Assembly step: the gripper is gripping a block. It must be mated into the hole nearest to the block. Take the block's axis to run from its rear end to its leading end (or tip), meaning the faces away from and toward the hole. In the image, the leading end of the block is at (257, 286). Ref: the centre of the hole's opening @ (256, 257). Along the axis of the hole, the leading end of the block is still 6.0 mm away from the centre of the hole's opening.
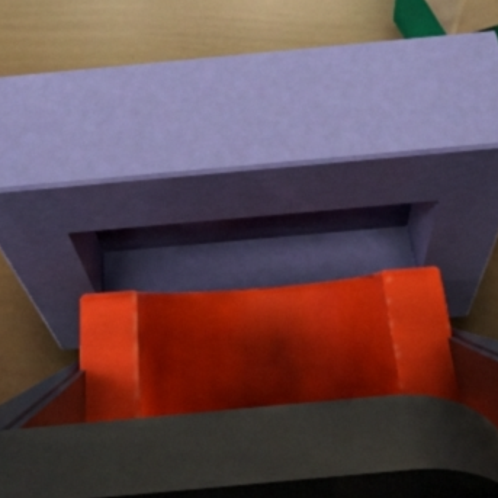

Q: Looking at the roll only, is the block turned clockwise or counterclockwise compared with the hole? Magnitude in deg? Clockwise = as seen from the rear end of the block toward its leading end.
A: 1 degree clockwise
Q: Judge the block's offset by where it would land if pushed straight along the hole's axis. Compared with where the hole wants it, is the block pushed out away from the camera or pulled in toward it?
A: Pulled in
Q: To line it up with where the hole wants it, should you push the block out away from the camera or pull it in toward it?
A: Push out
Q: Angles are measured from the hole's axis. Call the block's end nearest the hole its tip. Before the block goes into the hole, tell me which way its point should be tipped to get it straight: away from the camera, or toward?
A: Away
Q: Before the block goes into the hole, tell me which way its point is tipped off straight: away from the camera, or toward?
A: Toward
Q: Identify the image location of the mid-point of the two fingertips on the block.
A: (258, 365)
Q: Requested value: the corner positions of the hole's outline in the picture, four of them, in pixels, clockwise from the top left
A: (67, 233), (439, 200), (419, 279), (101, 306)
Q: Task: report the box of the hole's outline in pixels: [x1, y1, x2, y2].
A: [67, 200, 439, 306]
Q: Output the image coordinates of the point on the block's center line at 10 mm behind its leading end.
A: (263, 347)
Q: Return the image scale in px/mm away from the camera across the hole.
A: 2.2
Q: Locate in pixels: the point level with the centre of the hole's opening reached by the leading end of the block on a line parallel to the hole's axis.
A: (254, 253)
